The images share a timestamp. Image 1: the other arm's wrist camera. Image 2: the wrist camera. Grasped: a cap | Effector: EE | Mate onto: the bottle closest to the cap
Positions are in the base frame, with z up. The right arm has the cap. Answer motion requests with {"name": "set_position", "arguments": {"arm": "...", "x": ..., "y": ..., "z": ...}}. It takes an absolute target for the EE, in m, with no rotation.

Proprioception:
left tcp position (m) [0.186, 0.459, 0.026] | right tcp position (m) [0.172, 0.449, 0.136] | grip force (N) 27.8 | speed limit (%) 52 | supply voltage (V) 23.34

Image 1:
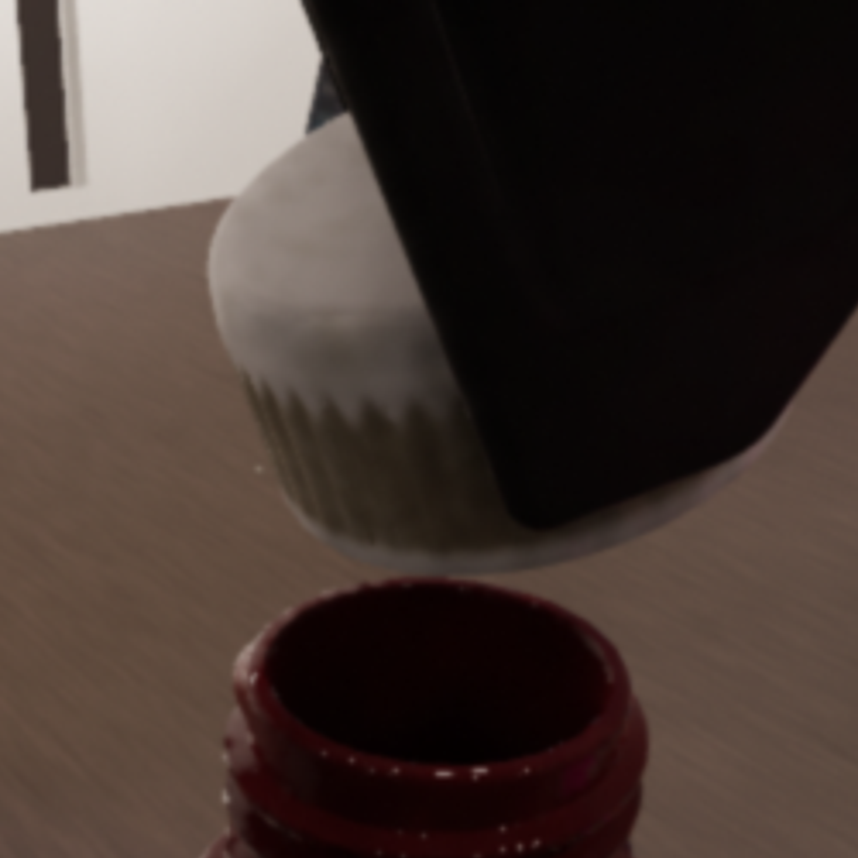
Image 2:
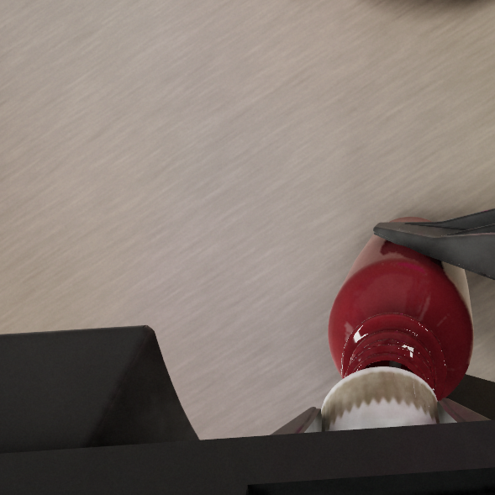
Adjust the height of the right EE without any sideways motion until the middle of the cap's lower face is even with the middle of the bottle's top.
{"name": "set_position", "arguments": {"arm": "right", "x": 0.172, "y": 0.449, "z": 0.119}}
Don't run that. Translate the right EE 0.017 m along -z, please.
{"name": "set_position", "arguments": {"arm": "right", "x": 0.172, "y": 0.449, "z": 0.119}}
